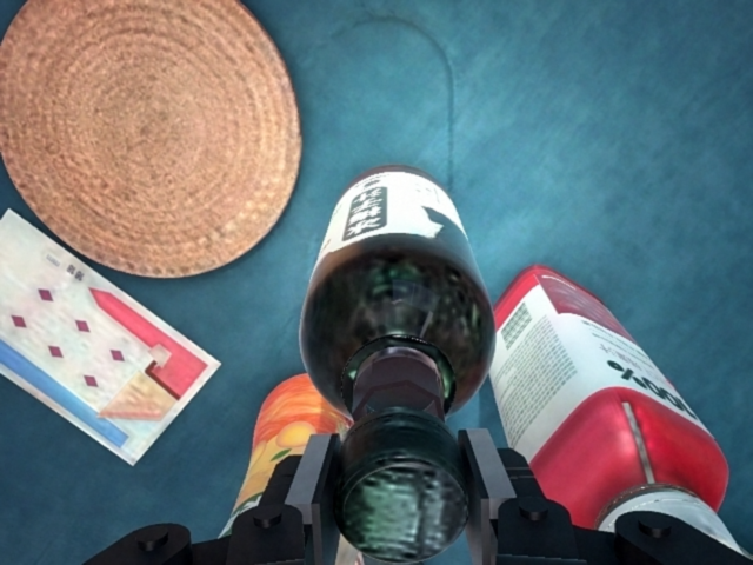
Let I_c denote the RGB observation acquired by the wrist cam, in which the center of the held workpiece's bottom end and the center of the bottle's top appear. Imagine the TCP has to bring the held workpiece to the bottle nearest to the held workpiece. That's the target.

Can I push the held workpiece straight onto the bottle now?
No. Move the held workpiece 3 mm nearer to the camera. Then slide it straight on.
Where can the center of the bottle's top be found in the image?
(398, 421)
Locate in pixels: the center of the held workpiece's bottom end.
(399, 459)
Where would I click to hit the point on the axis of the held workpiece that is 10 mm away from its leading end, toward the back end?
(400, 487)
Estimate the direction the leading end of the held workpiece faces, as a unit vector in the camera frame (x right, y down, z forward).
[0.01, -0.35, 0.94]
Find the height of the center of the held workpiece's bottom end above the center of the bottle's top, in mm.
11 mm
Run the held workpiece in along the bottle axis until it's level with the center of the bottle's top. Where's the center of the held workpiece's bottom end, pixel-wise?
(398, 432)
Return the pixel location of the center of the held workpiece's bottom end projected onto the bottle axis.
(399, 447)
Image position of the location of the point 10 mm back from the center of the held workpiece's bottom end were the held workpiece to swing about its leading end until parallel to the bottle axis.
(400, 486)
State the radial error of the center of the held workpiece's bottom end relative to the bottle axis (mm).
3 mm
